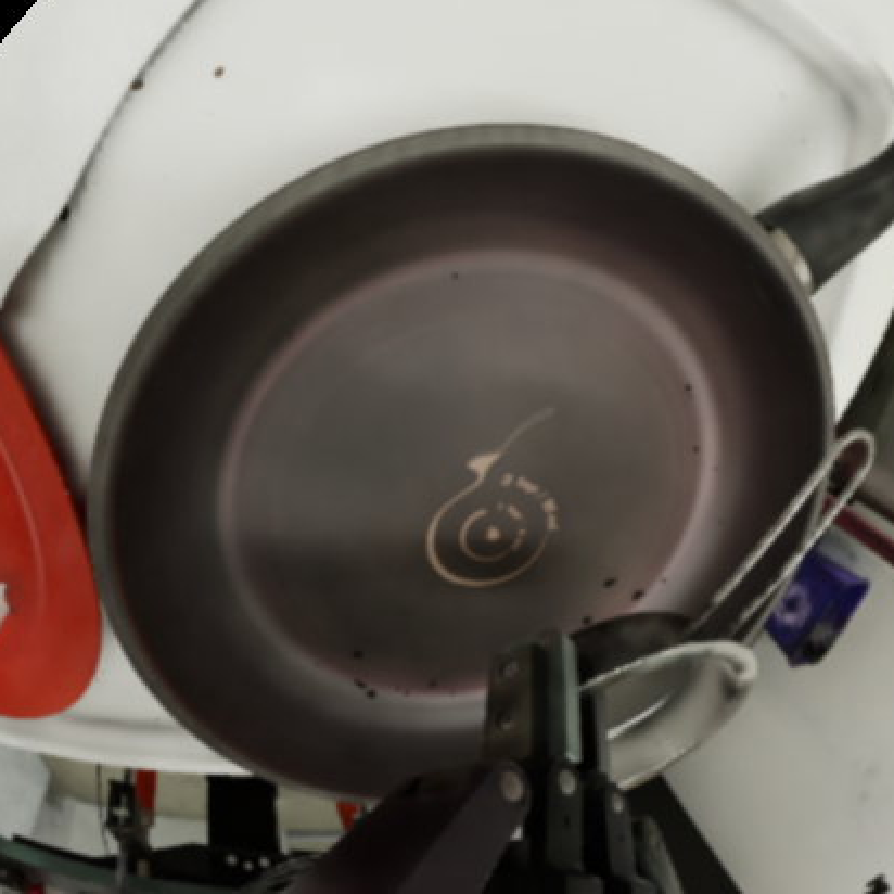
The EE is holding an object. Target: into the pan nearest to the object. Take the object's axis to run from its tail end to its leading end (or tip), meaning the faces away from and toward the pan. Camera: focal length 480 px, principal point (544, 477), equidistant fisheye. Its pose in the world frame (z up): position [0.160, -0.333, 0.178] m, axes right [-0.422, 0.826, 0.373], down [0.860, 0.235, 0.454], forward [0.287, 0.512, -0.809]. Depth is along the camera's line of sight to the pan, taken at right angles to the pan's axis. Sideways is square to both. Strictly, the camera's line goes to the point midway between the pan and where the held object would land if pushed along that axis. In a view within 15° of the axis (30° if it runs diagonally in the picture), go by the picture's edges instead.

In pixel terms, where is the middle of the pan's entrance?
(540, 612)
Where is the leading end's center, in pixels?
(600, 687)
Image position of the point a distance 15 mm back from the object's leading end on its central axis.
(616, 720)
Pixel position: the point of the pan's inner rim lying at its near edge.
(317, 192)
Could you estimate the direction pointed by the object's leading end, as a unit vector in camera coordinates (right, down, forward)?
[-0.31, -0.50, 0.81]
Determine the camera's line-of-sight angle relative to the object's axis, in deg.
61
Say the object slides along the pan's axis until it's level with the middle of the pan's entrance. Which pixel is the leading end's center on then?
(569, 637)
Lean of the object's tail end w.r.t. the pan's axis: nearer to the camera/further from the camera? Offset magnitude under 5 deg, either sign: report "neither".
neither
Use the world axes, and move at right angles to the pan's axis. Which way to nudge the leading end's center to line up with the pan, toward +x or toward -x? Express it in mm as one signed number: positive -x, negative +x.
11.5
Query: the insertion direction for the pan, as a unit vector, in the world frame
[0.00, 0.00, -1.00]
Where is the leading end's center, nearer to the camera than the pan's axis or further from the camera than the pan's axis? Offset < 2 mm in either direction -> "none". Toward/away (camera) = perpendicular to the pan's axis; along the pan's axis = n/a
Further
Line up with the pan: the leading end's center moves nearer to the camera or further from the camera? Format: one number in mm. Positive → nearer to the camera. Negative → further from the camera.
22.2
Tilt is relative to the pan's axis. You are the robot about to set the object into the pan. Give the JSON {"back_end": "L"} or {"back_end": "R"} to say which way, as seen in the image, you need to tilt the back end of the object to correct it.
{"back_end": "R"}
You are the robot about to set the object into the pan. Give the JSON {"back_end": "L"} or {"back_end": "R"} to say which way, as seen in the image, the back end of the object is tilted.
{"back_end": "L"}
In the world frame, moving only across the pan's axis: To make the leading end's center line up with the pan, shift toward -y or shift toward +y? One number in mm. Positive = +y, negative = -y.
-19.5
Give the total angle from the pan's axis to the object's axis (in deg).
4
